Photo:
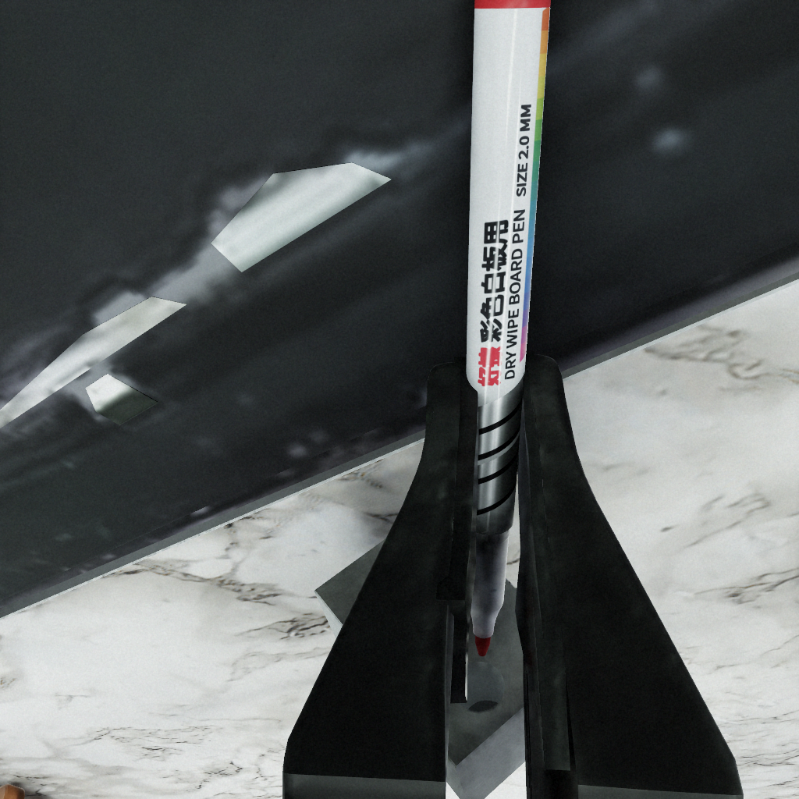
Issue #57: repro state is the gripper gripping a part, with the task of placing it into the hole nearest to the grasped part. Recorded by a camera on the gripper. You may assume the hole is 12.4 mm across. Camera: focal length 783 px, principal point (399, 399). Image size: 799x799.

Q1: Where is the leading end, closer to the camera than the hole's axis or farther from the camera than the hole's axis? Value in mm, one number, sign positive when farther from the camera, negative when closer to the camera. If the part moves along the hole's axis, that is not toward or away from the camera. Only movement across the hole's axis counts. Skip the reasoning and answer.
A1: -0.3
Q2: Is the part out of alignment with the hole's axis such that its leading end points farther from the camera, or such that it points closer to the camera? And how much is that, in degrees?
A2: closer, 17°
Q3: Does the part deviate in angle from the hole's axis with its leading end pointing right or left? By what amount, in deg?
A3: left, 11°
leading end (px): (482, 654)
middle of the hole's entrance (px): (478, 686)
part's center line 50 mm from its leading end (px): (490, 463)
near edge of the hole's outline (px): (483, 711)
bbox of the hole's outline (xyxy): [452, 661, 504, 712]
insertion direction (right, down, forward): [0.17, 0.70, 0.70]
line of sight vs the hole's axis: 25°
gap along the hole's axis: 15.4 mm
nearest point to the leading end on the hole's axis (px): (471, 655)
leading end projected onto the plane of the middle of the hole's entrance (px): (488, 685)
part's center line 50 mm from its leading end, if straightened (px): (455, 523)
